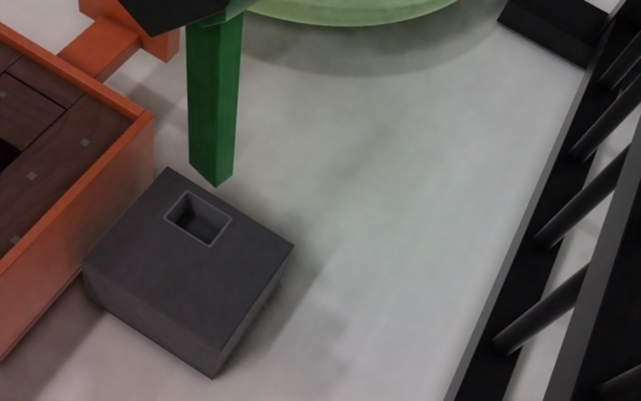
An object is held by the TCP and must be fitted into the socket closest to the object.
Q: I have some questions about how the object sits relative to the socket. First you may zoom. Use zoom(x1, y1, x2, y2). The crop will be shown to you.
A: zoom(120, 80, 370, 330)
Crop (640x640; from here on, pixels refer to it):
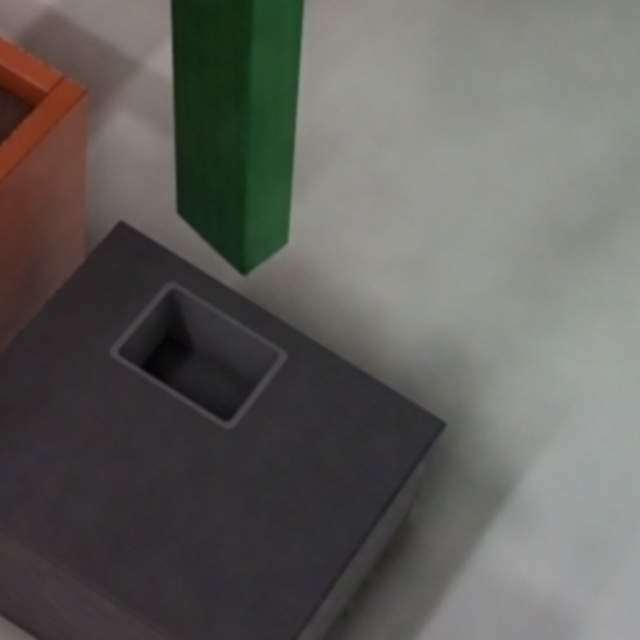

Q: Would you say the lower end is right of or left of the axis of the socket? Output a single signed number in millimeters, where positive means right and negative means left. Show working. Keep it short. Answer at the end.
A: Lower end at (232, 254), socket at (199, 353)
Gap along the axis ≈ 22.8 mm
Pushed straight in, it lands at (215, 363)
Its miss has a component of 16.7 px right
Scale that way ≈ 9.19 px/mm
Offset = 16.7 / 9.19 = 1.8 mm
Final answer: 1.8

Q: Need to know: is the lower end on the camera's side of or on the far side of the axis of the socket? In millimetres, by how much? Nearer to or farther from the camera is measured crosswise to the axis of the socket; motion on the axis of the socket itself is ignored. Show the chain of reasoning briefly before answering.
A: Lower end at (232, 254), socket at (199, 353)
Gap along the axis ≈ 22.8 mm
Pushed straight in, it lands at (215, 363)
Its miss has a component of 7.8 px towards the camera
Scale that way ≈ 7.97 px/mm
Offset = 7.8 / 7.97 = 1.0 mm
Final answer: Camera's side, 1.0 mm

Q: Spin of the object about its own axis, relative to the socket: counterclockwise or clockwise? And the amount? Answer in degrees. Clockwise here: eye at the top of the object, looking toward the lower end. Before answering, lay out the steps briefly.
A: Across its lower end, its midline runs from (220, 263) to (244, 245)
Matched to the socket, that would run from (222, 265) to (241, 243)
So it's rolled about 13° clockwise
Final answer: Clockwise, 13°

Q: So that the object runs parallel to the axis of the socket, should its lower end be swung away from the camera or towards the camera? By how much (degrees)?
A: Away, 1°

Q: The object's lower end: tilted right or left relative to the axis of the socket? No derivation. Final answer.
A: Right

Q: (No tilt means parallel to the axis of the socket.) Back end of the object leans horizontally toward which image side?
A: Left
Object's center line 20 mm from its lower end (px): (234, 131)
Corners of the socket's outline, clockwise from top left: (172, 286), (282, 354), (227, 424), (115, 353)
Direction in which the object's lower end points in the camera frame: [-0.14, 0.53, 0.84]
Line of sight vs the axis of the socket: 29°
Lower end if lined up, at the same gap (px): (214, 243)
